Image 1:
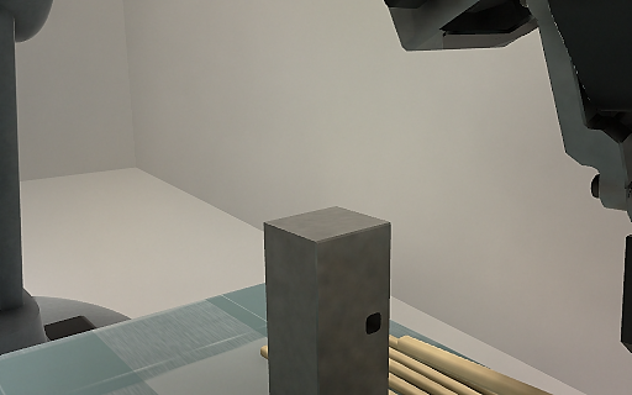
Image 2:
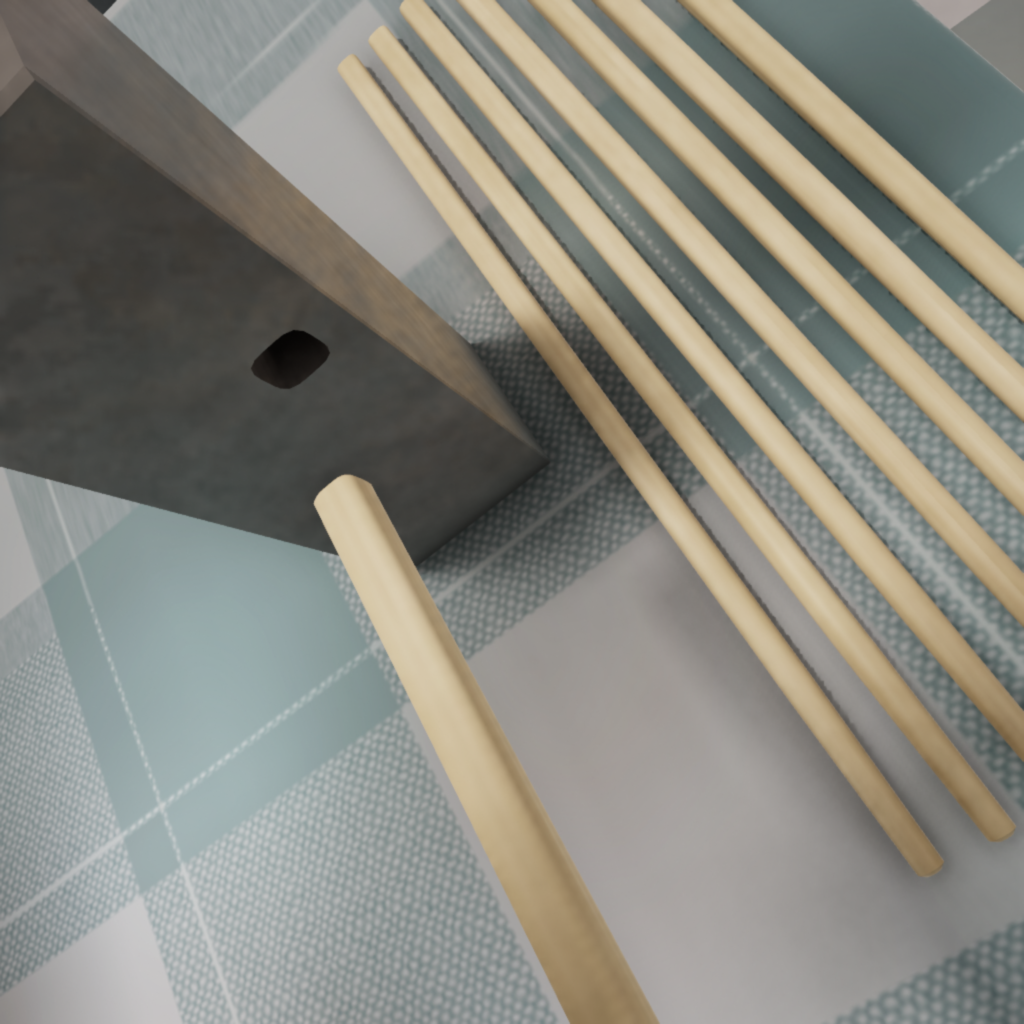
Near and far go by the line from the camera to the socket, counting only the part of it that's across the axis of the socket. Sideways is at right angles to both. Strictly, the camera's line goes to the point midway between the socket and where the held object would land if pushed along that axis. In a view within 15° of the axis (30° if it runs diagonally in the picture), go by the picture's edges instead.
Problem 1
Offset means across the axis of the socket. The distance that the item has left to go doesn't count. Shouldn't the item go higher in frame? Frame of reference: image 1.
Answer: Yes
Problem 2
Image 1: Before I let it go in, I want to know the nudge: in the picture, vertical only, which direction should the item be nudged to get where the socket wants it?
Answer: Up
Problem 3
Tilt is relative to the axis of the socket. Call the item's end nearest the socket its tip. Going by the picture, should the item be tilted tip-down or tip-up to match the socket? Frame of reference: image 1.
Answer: tip-up
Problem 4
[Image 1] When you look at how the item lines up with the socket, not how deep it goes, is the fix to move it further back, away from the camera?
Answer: Yes
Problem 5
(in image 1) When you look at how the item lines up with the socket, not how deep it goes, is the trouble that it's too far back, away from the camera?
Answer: No
